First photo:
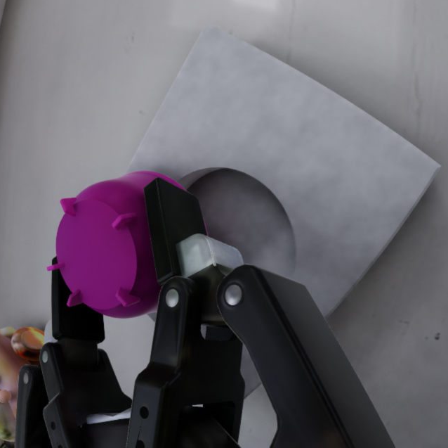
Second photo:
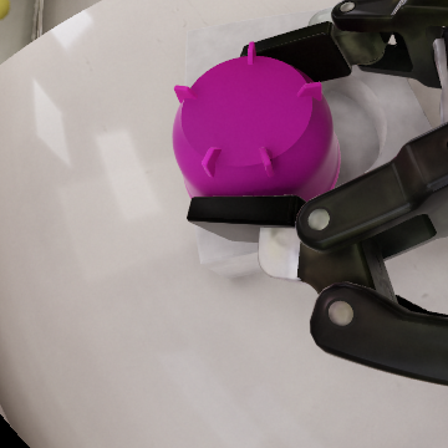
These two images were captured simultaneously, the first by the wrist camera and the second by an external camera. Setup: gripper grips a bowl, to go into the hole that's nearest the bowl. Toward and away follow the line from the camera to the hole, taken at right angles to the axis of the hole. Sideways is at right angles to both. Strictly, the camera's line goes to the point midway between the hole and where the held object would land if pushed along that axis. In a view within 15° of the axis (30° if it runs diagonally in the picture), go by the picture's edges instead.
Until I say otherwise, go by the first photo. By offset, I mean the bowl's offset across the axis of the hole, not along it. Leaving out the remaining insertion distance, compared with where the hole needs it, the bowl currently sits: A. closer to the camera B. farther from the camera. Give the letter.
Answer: B
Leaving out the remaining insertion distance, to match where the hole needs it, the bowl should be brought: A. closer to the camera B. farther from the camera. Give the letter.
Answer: A
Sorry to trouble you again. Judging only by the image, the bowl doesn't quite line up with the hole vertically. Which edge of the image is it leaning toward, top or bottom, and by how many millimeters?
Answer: Top, 11.4 mm
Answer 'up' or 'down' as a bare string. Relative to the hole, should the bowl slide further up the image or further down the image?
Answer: down
